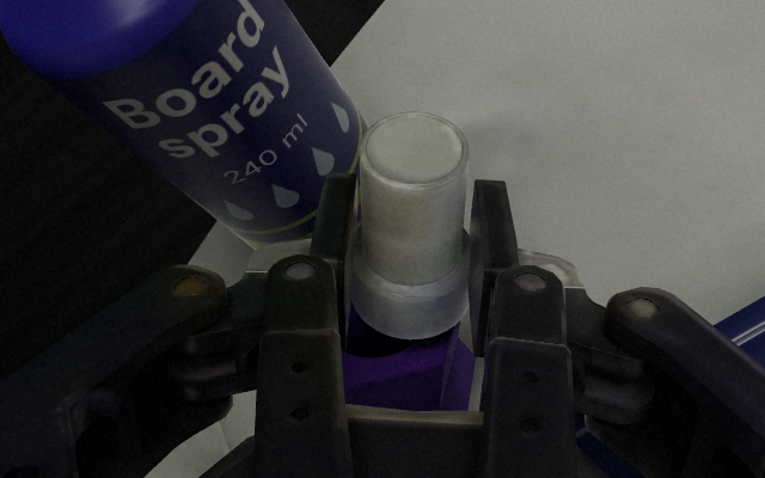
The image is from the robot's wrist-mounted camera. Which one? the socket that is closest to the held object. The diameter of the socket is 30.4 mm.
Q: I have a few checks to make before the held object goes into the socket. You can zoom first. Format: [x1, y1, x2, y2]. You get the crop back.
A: [160, 70, 500, 410]
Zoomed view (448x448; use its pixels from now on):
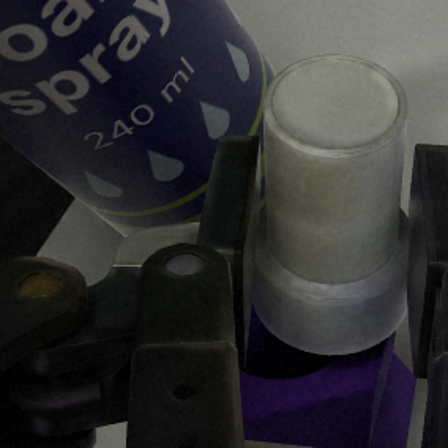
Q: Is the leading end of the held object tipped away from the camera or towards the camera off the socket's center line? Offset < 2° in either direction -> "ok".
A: Towards
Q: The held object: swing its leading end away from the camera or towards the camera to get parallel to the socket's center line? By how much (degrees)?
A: 4.4° away
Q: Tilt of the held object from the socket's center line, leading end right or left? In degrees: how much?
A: 0.3° left
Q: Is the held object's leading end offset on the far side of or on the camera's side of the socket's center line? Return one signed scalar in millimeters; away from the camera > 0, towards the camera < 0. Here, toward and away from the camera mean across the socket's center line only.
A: 0
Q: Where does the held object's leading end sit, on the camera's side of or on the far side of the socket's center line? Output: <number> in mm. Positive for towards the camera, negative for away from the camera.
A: 0
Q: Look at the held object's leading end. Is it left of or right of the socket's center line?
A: Right
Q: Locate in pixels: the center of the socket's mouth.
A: [279, 305]
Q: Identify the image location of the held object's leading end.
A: [330, 288]
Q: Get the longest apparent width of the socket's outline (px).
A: 164
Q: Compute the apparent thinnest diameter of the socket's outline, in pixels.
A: 140
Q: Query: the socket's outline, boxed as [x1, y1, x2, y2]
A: [198, 238, 361, 378]
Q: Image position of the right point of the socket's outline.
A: [362, 304]
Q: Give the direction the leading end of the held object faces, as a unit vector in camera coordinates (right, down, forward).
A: [0.01, 0.63, 0.77]
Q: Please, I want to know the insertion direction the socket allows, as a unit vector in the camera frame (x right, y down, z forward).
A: [0.01, 0.57, 0.82]
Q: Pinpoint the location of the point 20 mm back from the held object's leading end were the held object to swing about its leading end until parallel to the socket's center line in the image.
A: [332, 225]
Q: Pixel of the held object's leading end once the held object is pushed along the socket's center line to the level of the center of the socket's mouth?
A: [330, 306]
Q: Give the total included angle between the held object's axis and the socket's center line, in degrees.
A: 4.4
